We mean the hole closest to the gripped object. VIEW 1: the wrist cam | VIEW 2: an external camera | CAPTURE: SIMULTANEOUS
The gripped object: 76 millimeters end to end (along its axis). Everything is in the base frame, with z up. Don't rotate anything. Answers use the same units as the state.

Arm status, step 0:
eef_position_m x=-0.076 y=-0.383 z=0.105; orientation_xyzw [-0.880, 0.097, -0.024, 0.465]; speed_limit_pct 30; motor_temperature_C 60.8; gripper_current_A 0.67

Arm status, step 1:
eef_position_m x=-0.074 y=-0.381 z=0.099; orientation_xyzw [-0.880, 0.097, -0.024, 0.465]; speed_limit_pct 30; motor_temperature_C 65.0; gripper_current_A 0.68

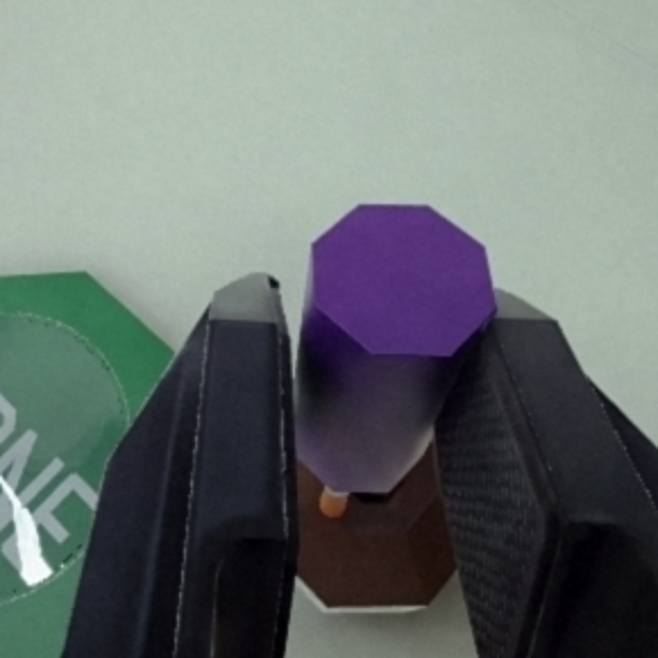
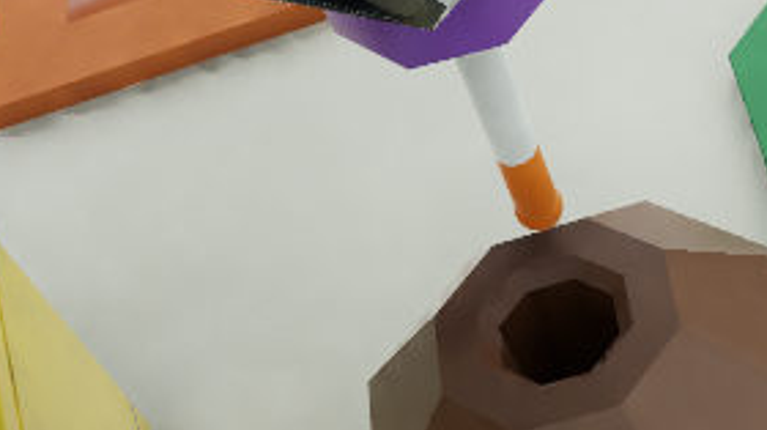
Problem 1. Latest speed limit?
30%
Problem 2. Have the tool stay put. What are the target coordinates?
x=-0.074 y=-0.381 z=0.099
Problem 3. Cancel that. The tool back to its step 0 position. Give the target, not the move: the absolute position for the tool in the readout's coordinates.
x=-0.076 y=-0.383 z=0.105
